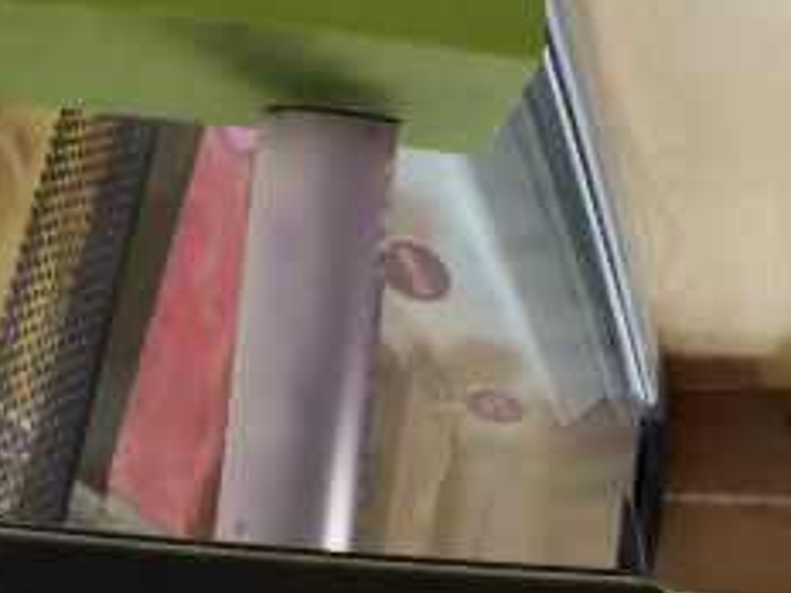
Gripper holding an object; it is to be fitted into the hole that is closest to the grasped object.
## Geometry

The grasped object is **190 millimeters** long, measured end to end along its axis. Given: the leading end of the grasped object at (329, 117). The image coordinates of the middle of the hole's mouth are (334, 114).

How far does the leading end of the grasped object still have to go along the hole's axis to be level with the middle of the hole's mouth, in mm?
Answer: 2 mm

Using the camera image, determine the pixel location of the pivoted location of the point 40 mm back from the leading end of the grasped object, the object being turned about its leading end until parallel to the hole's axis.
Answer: (295, 453)

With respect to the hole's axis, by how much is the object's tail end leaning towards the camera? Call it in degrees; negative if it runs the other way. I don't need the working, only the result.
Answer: -5.1

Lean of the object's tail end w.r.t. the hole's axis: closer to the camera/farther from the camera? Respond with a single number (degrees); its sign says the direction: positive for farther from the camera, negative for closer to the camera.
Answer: 5.1

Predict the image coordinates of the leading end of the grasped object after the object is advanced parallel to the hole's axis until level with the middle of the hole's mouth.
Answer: (331, 99)

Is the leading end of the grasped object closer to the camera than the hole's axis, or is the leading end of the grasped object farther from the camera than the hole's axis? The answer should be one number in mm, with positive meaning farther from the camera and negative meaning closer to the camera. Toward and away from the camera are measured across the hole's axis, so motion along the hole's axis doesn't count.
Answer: -5

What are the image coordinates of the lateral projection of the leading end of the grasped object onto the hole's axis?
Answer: (332, 132)

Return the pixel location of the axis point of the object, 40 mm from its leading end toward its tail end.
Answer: (296, 455)
